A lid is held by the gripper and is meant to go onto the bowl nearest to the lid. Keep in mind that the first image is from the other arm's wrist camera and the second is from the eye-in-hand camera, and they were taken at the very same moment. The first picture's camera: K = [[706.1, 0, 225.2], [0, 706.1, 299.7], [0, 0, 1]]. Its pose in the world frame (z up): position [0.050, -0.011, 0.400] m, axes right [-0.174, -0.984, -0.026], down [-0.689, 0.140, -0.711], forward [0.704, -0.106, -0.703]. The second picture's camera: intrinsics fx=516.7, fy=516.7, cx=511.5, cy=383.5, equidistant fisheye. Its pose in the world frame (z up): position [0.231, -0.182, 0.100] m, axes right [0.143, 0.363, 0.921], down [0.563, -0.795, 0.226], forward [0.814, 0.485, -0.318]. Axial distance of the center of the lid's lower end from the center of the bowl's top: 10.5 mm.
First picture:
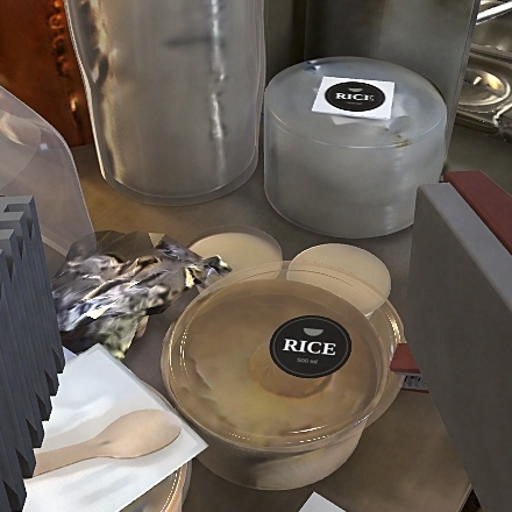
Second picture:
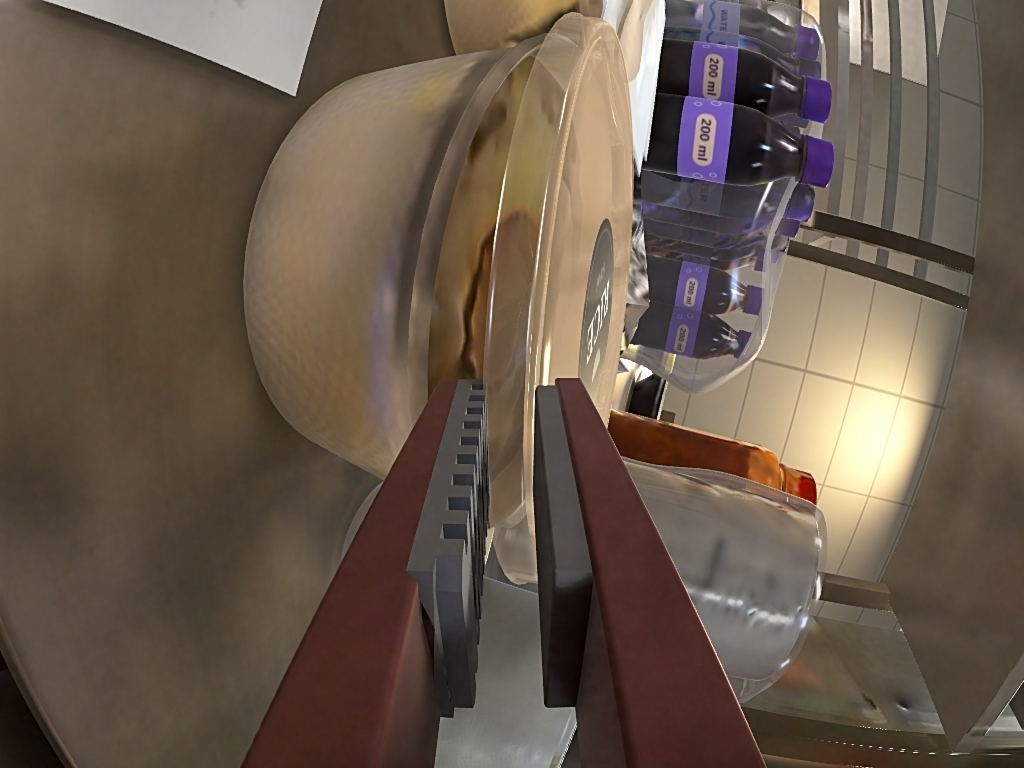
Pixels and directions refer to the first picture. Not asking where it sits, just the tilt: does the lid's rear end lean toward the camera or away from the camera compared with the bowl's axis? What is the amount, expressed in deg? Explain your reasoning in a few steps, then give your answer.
If it were straight, the lid would be seen about 42° from end-on
It's seen about 40° from end-on
Its rear end leans 42 - 40 = 2° toward the camera, so its leading end points away from the camera
Answer: toward, 2 deg
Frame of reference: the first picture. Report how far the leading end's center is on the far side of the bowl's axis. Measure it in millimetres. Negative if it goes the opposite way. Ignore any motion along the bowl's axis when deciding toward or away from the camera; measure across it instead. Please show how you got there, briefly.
The first picture: leading end at x=285, y=347, bowl at x=272, y=354
The second picture: leading end at x=581, y=301, bowl at x=554, y=290
Let g be the gap along the axis, d the offset away from the first picture's camera, and s the offset to the right in the first picture
s ≈ 8.0 mm
In the first picture it looks 4.4 mm out along the axis: 0.66 g + 0.76 d - 0.01 s = 4.4
In the second picture it looks 7.7 mm out along the axis: 0.96 g + 0.15 d - 0.23 s = 7.7
Solving: g = 10.4 mm, d = -3.2 mm
Answer: -3.2
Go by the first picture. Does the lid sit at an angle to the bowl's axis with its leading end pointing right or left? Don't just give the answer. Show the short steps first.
Leading end at x=285, y=347
10 mm back along its center line: x=284, y=337
If it were straight, that would be at x=285, y=337
The difference has a component of 1.6 px left
At about 1.63 px/mm, that's 1.6 / 1.63 = 1.0 mm
Its rear end leans asin(1.0 / 10) = 6° that way, so its leading end points right
Answer: right
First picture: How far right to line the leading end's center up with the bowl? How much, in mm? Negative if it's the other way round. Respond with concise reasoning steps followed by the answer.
Leading end at x=285, y=347, bowl at x=272, y=354
Gap along the axis ≈ 10.5 mm
Pushed straight on, it lands at x=284, y=358
Its miss has a component of 12.6 px right
Scale that way ≈ 1.57 px/mm
Offset = 12.6 / 1.57 = 8.0 mm
Answer: -8.0
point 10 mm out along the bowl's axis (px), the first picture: x=272, y=344
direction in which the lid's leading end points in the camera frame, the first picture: [0.12, 0.69, 0.72]
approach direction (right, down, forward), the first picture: [0.03, 0.71, 0.70]
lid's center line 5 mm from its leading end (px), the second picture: x=599, y=304
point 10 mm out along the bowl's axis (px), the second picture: x=587, y=296
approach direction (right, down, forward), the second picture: [-0.92, -0.23, 0.32]
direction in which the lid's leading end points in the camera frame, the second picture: [-0.95, -0.14, 0.27]
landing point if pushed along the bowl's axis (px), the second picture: x=545, y=295
